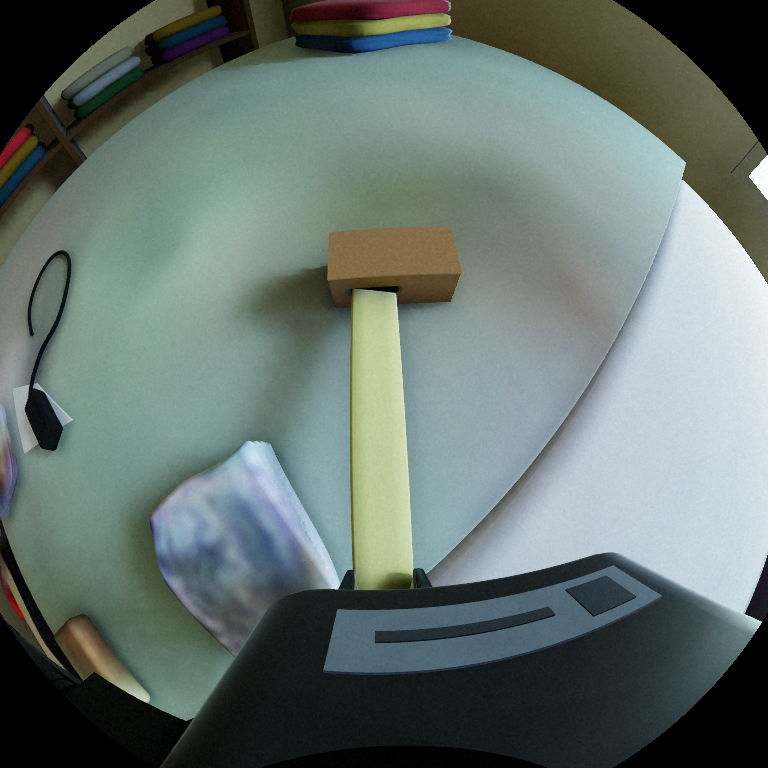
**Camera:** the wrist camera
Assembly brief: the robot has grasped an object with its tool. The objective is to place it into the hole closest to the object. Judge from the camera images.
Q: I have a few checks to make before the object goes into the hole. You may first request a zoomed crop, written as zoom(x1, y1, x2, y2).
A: zoom(300, 270, 490, 460)
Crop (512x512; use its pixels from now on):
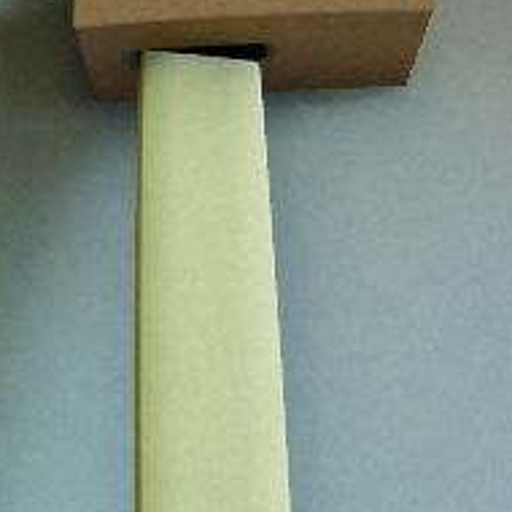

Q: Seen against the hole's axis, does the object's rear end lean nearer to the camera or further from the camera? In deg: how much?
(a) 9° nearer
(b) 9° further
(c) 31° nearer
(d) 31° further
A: a

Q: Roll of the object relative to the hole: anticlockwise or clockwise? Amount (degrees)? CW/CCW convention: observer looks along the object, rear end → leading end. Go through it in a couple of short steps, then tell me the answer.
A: Across its leading end, its midline runs from [140, 54] to [258, 66]
Matched to the hole, that would run from [140, 62] to [259, 57]
So it's rolled about 12° clockwise
Final answer: 12° clockwise

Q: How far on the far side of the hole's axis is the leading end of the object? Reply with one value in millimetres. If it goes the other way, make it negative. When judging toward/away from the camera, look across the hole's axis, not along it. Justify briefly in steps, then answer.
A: Leading end at [199, 60], hole at [199, 55]
Gap along the axis ≈ 2.3 mm
Pushed straight in, it lands at [199, 51]
Its miss has a component of 4.1 px nearer to the camera
Scale that way ≈ 2.44 px/mm
Offset = 4.1 / 2.44 = 1.7 mm
Final answer: -1.7

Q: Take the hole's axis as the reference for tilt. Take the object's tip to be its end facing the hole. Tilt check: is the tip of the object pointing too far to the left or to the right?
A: right

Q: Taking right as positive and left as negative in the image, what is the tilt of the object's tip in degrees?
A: 2°

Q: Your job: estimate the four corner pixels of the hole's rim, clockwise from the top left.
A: [129, 51], [268, 42], [267, 60], [132, 68]

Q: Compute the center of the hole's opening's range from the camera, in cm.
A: 18.5 cm

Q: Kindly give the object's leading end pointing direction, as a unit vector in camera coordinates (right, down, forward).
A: [-0.04, -0.91, 0.41]

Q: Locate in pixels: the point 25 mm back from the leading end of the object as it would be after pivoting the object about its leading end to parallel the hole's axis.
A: [206, 162]

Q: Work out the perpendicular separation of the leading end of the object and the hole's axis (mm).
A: 1.7
